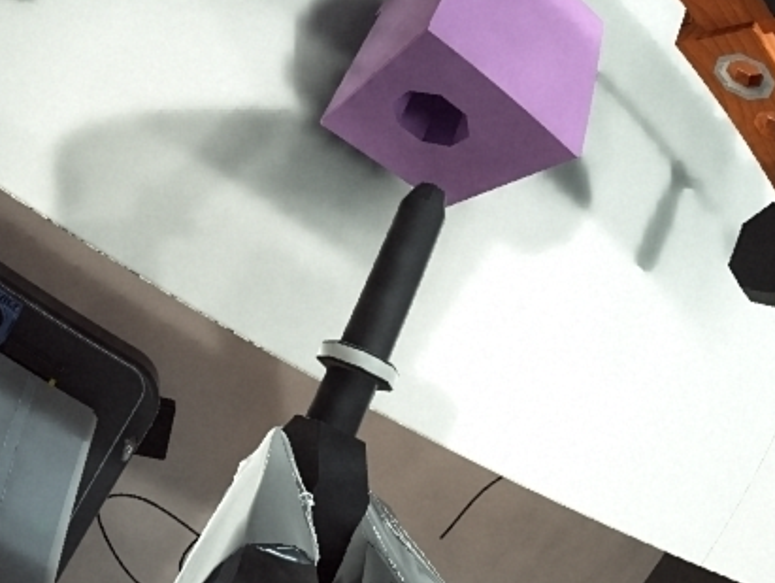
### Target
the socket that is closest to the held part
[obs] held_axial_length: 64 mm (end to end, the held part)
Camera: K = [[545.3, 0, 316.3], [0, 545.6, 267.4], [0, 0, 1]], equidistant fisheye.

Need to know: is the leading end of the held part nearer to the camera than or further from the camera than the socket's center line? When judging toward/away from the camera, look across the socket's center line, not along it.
further
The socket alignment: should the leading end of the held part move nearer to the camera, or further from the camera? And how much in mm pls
5.0 mm nearer
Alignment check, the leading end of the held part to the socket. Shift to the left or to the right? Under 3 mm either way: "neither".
left
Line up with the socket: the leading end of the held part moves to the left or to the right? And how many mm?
4.3 mm left
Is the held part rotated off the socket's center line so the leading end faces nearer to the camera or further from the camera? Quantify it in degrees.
0.4 degrees further
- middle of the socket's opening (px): [430, 119]
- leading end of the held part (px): [431, 190]
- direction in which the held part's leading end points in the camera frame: [0.41, -0.86, 0.31]
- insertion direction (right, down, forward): [0.41, -0.86, 0.30]
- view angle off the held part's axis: 59.6 degrees
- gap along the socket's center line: 9.3 mm
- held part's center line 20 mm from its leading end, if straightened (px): [386, 301]
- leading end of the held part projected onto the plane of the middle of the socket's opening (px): [448, 146]
